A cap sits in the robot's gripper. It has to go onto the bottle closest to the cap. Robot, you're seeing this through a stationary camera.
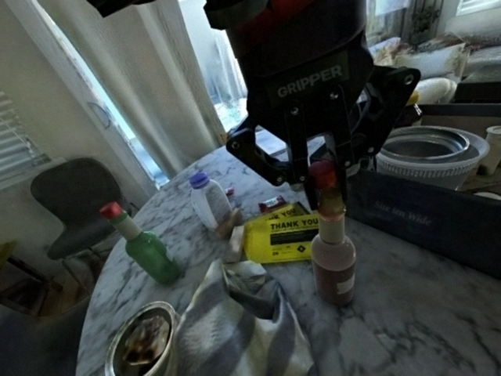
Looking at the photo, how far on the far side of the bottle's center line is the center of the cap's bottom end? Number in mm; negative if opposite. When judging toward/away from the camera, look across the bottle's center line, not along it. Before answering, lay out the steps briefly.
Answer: Lower end at (322, 180), bottle at (330, 192)
Gap along the axis ≈ 8.9 mm
Pushed straight on, it lands at (323, 188)
Its miss has a component of 4.6 px away from the camera
Scale that way ≈ 0.66 px/mm
Offset = 4.6 / 0.66 = 7.0 mm
Final answer: 7.0
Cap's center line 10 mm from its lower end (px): (320, 172)
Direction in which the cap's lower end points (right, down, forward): [0.37, 0.74, 0.56]
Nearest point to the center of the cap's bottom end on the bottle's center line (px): (329, 185)
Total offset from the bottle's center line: 9.2 mm
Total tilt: 7°
